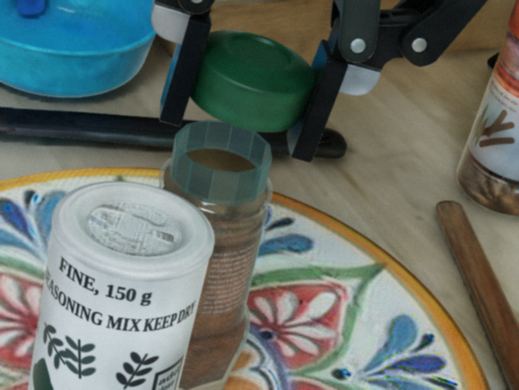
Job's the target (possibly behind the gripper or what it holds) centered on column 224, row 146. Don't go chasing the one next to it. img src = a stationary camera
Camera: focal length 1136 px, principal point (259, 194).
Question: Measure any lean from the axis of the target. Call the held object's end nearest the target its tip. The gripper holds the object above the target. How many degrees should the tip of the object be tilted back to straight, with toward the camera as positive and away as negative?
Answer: -3°
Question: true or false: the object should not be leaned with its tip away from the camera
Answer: false
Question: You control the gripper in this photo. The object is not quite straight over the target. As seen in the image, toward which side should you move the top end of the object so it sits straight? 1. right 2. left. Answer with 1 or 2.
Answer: 2
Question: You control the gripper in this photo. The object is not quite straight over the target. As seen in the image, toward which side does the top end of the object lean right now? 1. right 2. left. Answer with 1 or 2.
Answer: 1
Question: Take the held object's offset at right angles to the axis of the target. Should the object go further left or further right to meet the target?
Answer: left
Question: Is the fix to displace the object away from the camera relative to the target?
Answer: Yes
